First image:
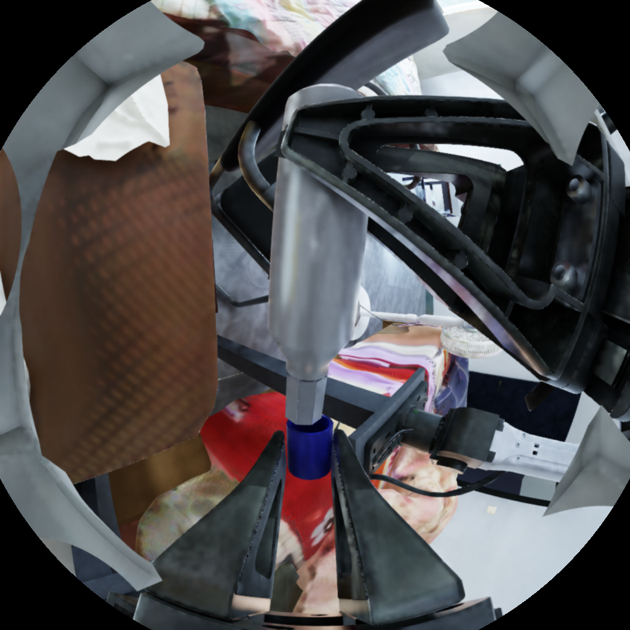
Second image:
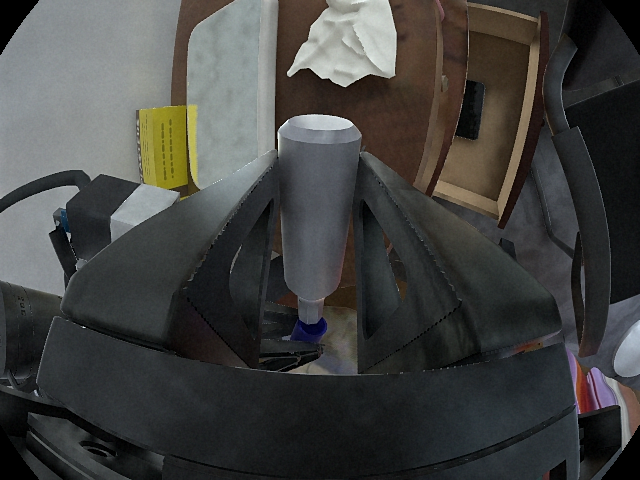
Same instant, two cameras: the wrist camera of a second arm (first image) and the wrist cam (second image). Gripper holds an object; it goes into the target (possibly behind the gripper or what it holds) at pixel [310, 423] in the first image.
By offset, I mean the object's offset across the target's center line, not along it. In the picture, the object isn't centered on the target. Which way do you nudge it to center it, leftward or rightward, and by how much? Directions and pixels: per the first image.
Rightward, 2.6 mm
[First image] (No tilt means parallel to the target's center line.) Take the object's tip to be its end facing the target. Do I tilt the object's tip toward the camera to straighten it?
Yes.
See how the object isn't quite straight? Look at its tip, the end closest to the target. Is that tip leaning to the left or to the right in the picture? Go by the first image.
Left
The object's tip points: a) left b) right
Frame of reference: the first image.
a
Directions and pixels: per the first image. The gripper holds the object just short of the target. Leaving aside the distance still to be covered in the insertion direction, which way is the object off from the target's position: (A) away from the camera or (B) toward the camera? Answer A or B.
B
